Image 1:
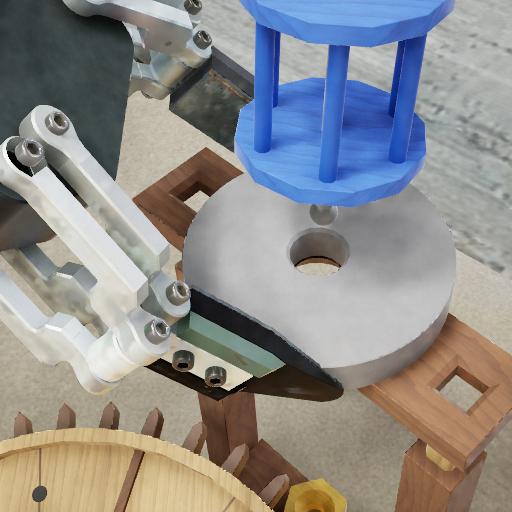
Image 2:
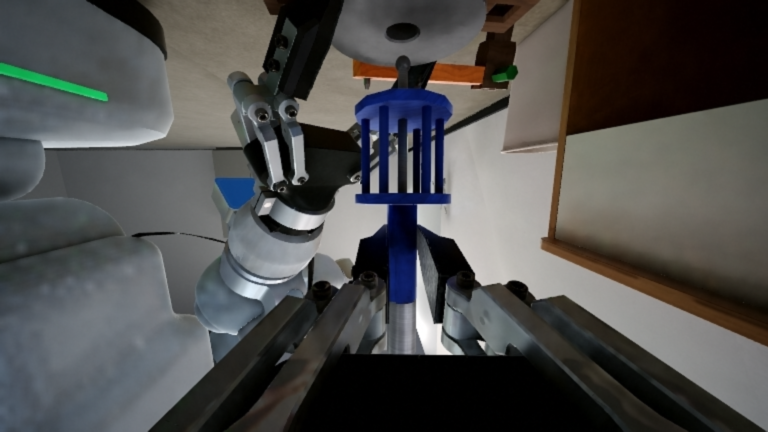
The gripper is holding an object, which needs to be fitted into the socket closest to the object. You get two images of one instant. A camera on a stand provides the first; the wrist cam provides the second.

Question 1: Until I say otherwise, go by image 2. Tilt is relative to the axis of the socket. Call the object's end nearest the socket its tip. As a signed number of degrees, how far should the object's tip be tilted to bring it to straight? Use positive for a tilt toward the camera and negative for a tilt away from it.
+7°
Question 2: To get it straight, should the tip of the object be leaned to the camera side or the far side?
Lean it 7° to the camera side.
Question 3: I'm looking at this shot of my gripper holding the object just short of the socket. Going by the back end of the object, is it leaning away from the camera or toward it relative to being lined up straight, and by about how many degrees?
Toward the camera, 7°
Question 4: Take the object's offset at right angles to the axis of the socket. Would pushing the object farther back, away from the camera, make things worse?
No
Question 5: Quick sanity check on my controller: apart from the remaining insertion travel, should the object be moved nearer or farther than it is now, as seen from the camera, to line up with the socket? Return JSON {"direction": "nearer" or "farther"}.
{"direction": "farther"}
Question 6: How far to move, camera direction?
1.6 mm away from the camera.
